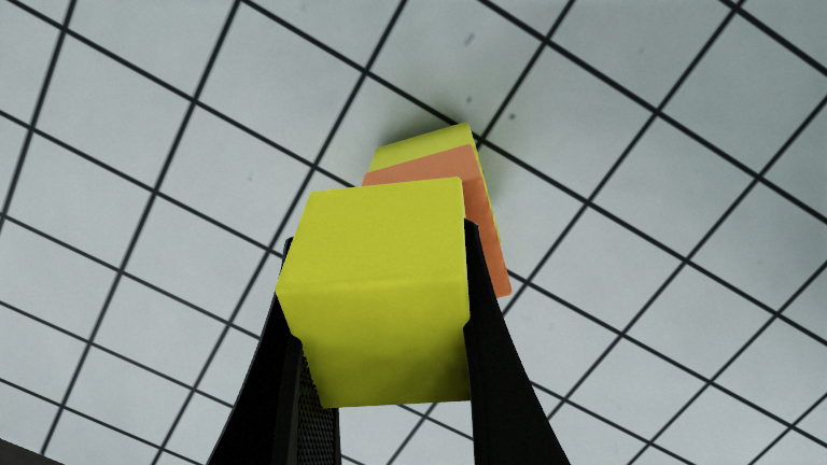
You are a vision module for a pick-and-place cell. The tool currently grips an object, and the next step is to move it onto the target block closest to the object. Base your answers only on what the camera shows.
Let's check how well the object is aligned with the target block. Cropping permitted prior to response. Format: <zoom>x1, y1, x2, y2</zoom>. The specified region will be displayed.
<zoom>130, 20, 560, 450</zoom>
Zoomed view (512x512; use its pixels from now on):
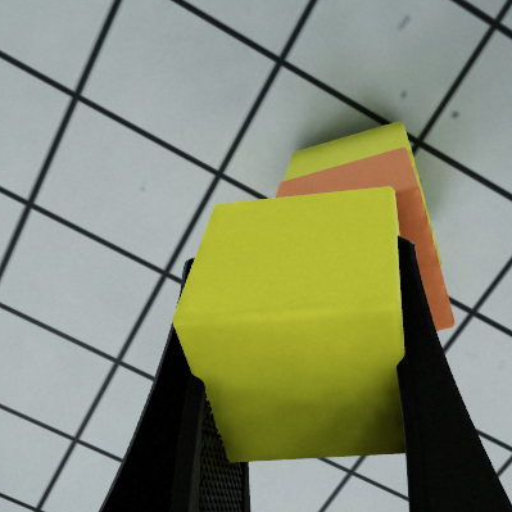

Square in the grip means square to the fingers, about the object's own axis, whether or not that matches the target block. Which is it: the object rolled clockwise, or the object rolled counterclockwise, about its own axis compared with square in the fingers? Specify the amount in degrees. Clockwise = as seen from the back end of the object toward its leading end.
1 degree clockwise

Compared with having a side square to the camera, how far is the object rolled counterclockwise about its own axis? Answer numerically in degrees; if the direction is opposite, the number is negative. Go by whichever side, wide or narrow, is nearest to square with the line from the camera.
15

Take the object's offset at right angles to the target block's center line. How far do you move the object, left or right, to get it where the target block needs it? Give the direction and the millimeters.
10 mm right

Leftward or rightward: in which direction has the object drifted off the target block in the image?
Leftward

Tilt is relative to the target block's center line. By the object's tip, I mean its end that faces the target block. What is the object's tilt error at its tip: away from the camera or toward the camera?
The tip is off by 13° toward the camera.

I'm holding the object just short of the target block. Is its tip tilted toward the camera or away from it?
Toward the camera.

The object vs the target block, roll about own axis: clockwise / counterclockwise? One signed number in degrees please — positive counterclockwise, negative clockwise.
-9

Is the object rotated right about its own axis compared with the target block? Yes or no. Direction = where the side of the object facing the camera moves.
yes

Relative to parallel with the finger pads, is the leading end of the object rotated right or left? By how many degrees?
0 degrees

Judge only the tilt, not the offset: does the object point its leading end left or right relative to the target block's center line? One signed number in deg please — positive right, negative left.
1

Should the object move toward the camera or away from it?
away

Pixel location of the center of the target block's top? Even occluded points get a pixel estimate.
[362, 280]

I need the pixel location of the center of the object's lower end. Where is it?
[317, 267]

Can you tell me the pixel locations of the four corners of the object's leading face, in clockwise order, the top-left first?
[212, 201], [394, 183], [410, 325], [252, 337]

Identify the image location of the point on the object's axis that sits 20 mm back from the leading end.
[308, 334]

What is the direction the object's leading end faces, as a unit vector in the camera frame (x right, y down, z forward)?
[0.05, -0.59, 0.81]

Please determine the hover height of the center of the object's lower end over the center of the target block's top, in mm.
7

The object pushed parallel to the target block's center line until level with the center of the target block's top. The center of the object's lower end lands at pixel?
[318, 254]
